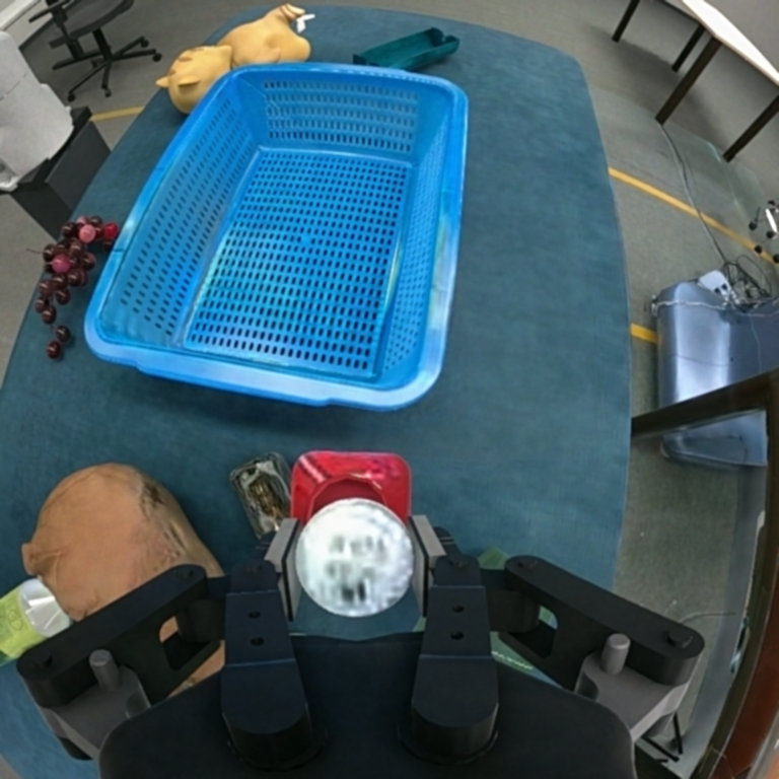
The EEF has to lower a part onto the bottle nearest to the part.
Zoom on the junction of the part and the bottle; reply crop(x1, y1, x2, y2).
crop(160, 370, 450, 660)
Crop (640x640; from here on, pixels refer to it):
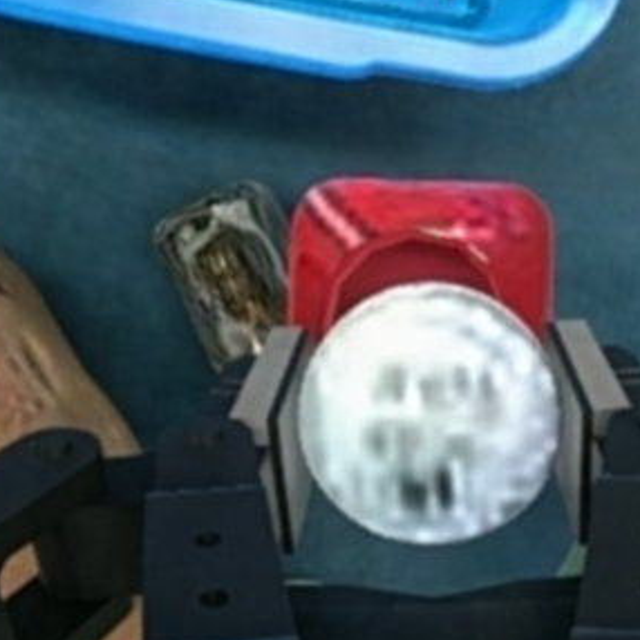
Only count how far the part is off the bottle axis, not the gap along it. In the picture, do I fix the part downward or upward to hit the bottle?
Fix it upward in the picture.
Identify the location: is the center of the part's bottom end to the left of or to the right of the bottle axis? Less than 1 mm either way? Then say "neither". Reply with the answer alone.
right
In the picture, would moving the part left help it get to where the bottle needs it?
Yes
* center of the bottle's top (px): [415, 327]
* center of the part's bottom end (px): [431, 402]
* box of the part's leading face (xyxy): [310, 283, 553, 516]
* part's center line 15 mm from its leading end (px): [430, 421]
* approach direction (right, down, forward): [-0.07, 0.24, 0.97]
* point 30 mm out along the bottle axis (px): [408, 345]
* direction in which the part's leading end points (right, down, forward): [-0.07, 0.22, 0.97]
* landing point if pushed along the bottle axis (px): [432, 397]
